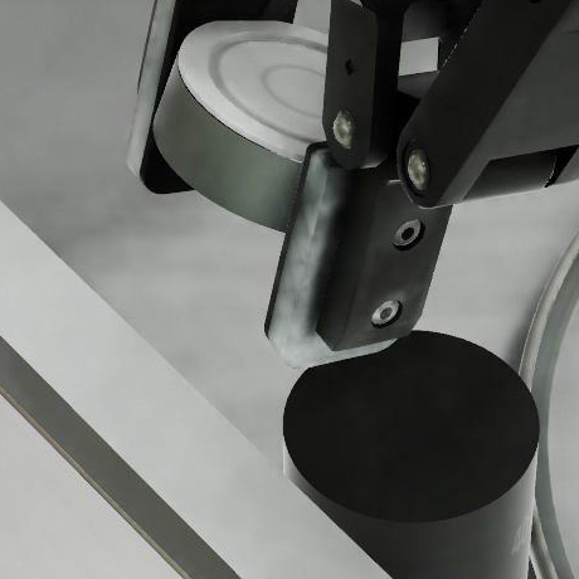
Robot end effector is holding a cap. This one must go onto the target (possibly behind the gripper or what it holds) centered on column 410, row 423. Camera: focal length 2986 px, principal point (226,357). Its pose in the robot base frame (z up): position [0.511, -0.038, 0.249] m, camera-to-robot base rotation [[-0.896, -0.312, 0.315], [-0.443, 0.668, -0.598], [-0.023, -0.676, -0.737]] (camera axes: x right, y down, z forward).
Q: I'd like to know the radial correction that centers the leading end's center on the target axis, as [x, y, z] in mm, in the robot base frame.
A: [-25.5, 7.1, 0.0]
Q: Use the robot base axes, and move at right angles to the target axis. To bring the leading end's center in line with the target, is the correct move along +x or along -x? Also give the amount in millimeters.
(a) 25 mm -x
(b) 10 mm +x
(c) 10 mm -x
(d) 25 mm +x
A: a
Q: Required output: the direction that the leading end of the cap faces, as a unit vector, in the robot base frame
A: [0.20, 0.35, -0.92]
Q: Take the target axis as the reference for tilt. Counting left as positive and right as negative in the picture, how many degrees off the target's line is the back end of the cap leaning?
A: -19°
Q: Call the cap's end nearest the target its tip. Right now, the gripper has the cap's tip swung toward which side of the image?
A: Left
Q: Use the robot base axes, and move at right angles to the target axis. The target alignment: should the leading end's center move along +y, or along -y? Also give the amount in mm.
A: +y, 7 mm
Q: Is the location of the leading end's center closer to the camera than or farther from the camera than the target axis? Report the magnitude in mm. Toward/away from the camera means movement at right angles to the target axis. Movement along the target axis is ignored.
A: farther, 17 mm
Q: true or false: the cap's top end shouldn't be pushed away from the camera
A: true
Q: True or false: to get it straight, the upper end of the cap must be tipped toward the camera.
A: True
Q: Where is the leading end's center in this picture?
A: (280,162)
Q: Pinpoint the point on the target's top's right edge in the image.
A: (540,424)
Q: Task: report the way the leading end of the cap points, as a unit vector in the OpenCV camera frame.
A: [-0.31, 0.79, 0.53]
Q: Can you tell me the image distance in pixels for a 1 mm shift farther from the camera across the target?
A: 4.8
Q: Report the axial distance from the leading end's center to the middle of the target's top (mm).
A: 40 mm
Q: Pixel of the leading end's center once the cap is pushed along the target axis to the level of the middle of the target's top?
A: (283,342)
